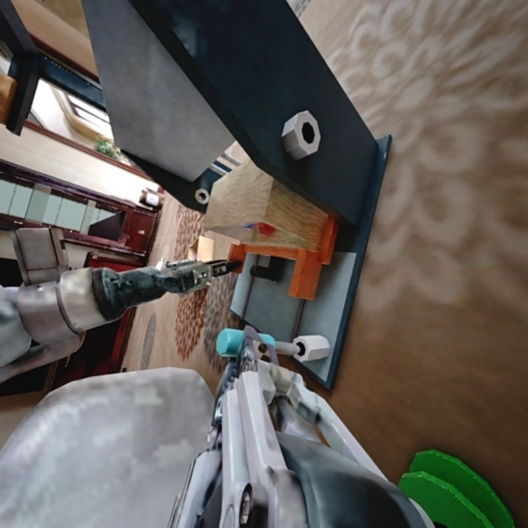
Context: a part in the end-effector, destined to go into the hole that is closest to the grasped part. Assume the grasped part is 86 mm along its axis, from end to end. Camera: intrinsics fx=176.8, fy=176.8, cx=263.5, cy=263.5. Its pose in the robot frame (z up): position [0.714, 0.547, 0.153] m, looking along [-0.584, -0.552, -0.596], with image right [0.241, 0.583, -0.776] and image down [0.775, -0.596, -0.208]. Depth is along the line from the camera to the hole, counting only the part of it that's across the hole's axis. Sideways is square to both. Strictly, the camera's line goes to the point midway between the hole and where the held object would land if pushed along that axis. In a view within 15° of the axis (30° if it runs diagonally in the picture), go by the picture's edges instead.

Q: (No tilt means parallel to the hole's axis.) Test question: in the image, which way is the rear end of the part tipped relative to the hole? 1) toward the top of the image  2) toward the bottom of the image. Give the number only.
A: 1
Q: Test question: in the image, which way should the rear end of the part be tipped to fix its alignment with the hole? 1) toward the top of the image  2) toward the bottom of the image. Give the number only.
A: 2
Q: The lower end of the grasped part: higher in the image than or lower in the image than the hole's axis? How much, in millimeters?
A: 0 mm
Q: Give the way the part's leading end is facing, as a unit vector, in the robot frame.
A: [0.11, -0.08, -0.99]
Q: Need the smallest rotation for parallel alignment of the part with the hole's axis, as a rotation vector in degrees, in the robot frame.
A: [5, 6, 0]
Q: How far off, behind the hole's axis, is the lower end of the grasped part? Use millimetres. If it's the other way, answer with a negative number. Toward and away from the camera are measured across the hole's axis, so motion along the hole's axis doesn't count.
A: -2
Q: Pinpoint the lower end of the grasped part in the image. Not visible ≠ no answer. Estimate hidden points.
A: [298, 349]
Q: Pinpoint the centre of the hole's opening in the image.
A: [300, 348]
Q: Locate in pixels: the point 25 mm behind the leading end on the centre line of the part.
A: [280, 347]
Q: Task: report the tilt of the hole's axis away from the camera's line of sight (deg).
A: 41
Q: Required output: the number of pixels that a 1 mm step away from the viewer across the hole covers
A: 0.8
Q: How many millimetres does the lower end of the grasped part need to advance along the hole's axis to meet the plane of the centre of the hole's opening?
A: 5 mm
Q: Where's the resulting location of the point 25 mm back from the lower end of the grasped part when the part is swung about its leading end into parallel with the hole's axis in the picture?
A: [280, 351]
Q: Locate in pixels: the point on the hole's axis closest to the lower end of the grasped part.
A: [296, 349]
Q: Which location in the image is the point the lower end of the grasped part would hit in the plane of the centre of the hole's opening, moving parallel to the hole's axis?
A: [301, 349]
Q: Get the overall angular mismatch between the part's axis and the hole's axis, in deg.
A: 8
